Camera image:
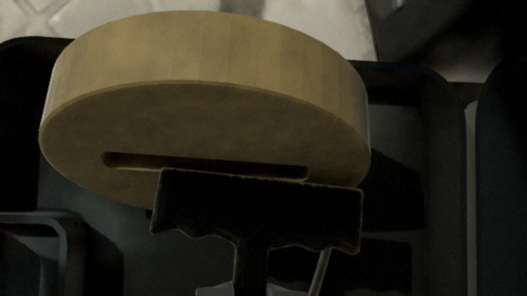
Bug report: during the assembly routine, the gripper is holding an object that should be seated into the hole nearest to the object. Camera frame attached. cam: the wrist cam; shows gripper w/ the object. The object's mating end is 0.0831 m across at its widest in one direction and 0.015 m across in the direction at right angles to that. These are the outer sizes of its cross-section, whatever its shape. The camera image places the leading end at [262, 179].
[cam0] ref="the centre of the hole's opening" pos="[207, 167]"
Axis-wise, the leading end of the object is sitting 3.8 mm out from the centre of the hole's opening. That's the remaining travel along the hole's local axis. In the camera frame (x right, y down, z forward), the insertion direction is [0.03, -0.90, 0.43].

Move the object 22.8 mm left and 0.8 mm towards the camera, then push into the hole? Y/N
No. Swing the object's tail end 3° right and 8° towards the camera, pivoting on its leading end. Then make that move, and slide it straight in.
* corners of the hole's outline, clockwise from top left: [99, 150], [313, 166], [306, 182], [105, 168]
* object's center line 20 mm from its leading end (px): [257, 227]
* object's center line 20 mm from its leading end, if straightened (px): [260, 226]
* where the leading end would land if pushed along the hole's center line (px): [262, 171]
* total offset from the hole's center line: 22.8 mm
